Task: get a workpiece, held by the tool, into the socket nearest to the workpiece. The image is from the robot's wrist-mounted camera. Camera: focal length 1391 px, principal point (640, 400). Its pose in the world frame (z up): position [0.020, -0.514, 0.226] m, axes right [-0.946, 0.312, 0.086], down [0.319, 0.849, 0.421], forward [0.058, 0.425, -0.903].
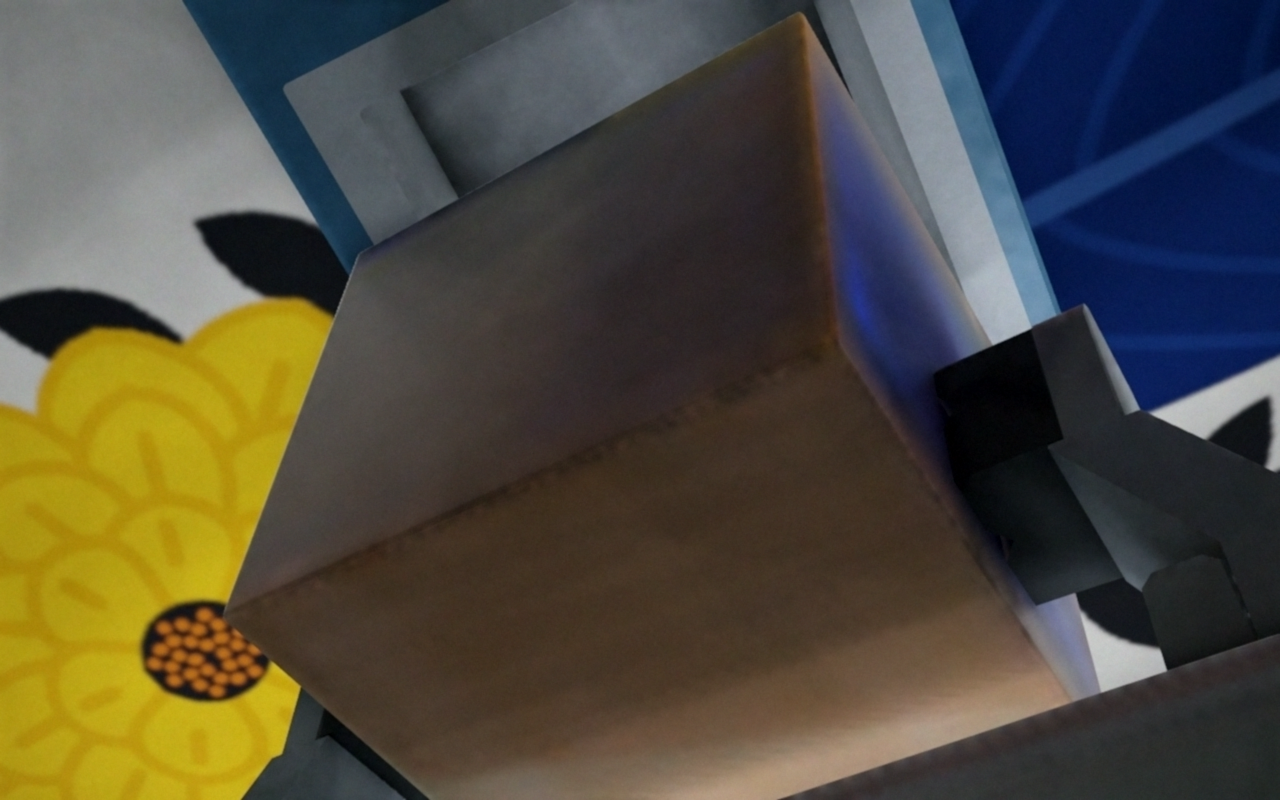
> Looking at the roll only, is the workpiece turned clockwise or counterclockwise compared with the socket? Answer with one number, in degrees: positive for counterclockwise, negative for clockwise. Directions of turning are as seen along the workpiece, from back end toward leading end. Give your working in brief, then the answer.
Across its leading end, its midline runs from (502, 420) to (923, 222)
Matched to the socket, that would run from (486, 400) to (935, 246)
So it's rolled about 7° counterclockwise
Final answer: 7
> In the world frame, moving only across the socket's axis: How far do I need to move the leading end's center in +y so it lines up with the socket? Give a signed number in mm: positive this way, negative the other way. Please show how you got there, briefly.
Move right ≈ 2.3 mm, along [-1.00, -0.01, 0.00]
Move away from the camera ≈ -8.7 mm, along [-0.01, 1.00, 0.00]
y: 2.3 × -0.01 + -8.7 × 1.0 = -8.7 mm
Final answer: -8.7
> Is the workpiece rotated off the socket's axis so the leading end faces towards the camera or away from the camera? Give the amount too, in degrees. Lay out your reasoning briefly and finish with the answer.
Leading end at (699, 327)
50 mm back along its center line: (691, 643)
If it were straight, that would be at (769, 538)
The difference has a component of 85.3 px away from the camera
At about 9.28 px/mm, that's 85.3 / 9.28 = 9.2 mm
Its back end leans asin(9.2 / 50) = 11° that way, so its leading end points towards the camera
Final answer: Towards, 11°
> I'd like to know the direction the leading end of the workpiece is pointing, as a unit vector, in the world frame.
[-0.20, -0.19, -0.96]
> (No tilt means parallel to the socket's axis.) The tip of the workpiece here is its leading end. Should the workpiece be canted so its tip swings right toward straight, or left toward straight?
Left
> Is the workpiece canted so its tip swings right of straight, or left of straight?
Right
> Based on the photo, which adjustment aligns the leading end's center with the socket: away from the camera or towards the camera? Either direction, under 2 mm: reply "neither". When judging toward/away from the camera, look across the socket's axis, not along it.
Towards
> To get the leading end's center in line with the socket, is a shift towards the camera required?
Yes
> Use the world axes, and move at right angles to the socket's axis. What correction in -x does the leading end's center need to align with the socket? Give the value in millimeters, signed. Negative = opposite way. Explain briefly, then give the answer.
Move right ≈ 2.3 mm, along [-1.00, -0.01, 0.00]
Move away from the camera ≈ -8.7 mm, along [-0.01, 1.00, 0.00]
x: 2.3 × -1.0 + -8.7 × -0.01 = -2.2 mm
Final answer: 2.2
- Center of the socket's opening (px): (680, 216)
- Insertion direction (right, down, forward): [-0.09, -0.42, 0.90]
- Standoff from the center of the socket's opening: 15.7 mm
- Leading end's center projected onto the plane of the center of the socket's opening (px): (684, 282)
